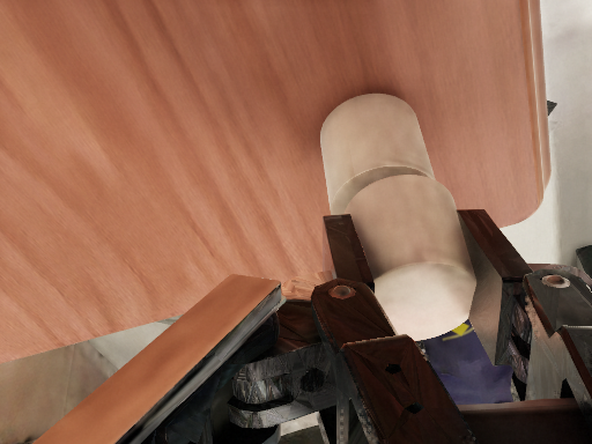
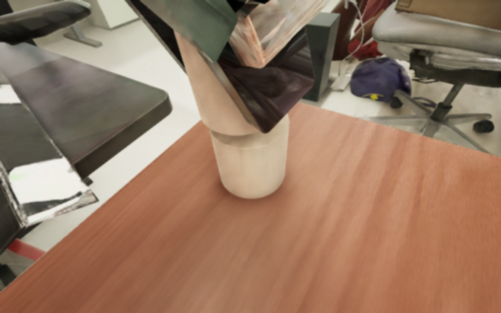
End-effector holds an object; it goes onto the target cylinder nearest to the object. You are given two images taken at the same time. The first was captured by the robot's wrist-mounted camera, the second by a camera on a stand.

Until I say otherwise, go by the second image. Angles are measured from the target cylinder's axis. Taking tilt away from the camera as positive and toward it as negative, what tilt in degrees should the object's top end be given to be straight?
+3°
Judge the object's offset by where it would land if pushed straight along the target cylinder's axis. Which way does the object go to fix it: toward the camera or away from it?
Toward the camera, 2 mm.
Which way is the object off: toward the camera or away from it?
Away from the camera, 2 mm.
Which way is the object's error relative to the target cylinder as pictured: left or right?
Left
